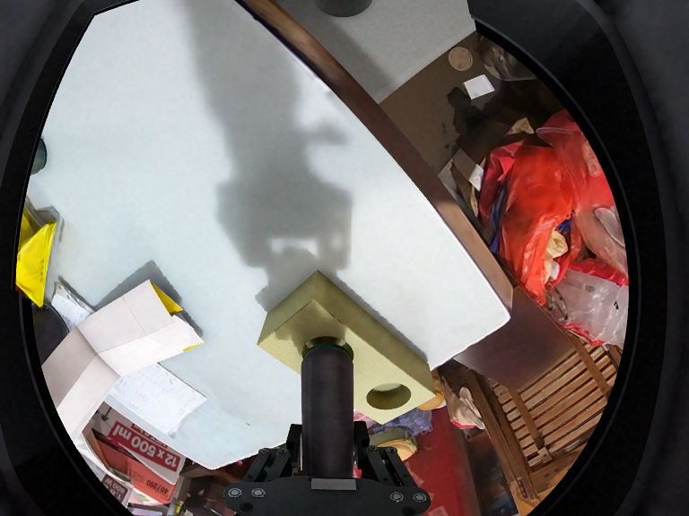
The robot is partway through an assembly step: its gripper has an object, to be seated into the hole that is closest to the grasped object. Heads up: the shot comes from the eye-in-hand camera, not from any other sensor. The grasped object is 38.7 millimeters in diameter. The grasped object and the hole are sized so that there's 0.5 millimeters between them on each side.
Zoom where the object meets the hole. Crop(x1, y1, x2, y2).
crop(220, 286, 450, 516)
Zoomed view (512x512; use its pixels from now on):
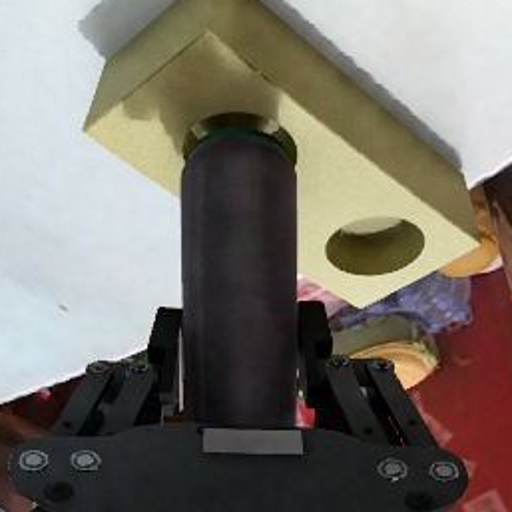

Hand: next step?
Tilt the object's back end 3° to the left and 3° toward the viewer, pivoting on its leading end. Move the object 0.7 mm toward the viewer. Then push it straight in.
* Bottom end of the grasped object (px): (238, 162)
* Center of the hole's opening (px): (239, 154)
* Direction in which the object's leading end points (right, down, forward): [-0.04, -0.51, 0.86]
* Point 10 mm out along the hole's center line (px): (238, 175)
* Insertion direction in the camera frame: [0.01, -0.46, 0.89]
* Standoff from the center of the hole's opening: 2.9 mm
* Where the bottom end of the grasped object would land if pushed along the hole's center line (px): (239, 156)
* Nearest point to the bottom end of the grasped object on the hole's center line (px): (239, 160)
